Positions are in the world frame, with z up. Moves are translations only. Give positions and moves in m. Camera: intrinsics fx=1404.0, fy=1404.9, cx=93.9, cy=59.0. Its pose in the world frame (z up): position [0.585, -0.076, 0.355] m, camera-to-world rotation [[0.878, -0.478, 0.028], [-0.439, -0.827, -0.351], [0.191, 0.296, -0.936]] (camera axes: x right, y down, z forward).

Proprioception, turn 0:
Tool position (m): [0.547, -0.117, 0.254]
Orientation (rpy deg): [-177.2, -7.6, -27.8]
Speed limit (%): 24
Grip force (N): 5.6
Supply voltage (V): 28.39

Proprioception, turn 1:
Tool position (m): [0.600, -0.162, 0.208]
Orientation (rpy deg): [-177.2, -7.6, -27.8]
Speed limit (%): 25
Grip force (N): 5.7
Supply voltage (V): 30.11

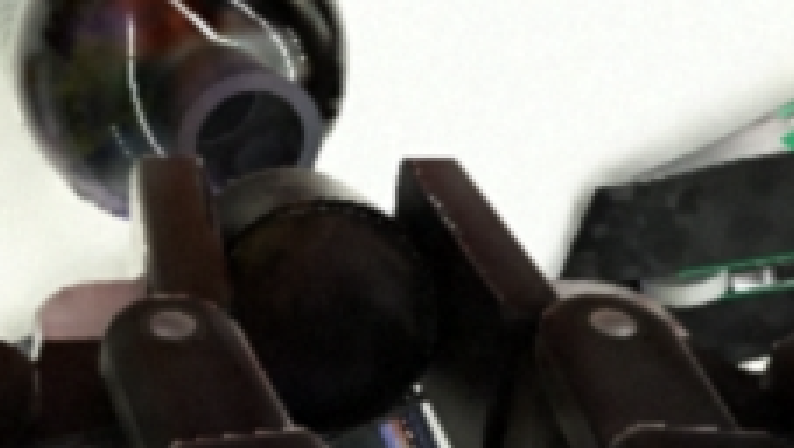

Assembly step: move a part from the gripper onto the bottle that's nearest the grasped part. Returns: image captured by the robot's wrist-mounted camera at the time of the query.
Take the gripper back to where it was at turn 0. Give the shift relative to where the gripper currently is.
[-0.053, 0.045, 0.046]

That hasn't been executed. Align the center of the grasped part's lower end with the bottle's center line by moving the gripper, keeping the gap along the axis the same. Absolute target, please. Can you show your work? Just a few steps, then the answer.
Now at [0.600, -0.162, 0.208]
Move by [0.007, -0.001, 0.000]
x: 0.600 + 0.007 = 0.607
y: -0.162 - 0.001 = -0.163
z: 0.208 + 0.000 = 0.208
Answer: [0.607, -0.163, 0.208]

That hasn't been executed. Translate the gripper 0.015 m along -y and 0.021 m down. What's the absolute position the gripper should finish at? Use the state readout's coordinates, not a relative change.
[0.600, -0.177, 0.187]
